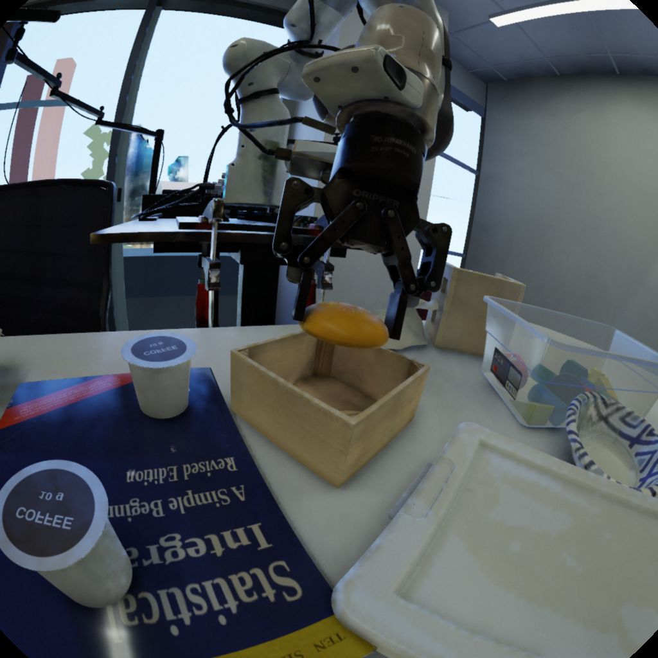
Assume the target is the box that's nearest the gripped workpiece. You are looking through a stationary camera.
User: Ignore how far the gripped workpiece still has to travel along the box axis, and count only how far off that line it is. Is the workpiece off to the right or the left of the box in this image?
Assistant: The right
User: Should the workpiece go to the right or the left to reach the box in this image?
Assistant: The left
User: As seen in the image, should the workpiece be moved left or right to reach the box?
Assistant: Left
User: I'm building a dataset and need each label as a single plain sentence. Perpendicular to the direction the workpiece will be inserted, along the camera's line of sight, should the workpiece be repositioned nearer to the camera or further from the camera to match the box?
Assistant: It should be repositioned further from the camera.
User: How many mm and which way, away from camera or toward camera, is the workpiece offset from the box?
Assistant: 13 mm toward the camera.
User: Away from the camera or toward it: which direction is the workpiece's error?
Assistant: Toward the camera.
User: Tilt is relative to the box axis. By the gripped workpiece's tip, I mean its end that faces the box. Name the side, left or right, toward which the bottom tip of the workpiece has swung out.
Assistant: left
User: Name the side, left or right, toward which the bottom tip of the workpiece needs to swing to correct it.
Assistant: right
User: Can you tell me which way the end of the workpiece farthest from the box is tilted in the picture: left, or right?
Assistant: Right
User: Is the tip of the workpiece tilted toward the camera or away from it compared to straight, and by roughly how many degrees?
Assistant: Toward the camera, 3°
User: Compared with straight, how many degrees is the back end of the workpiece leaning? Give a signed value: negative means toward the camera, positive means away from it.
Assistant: +3°
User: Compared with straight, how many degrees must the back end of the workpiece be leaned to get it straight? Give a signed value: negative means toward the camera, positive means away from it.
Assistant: -3°
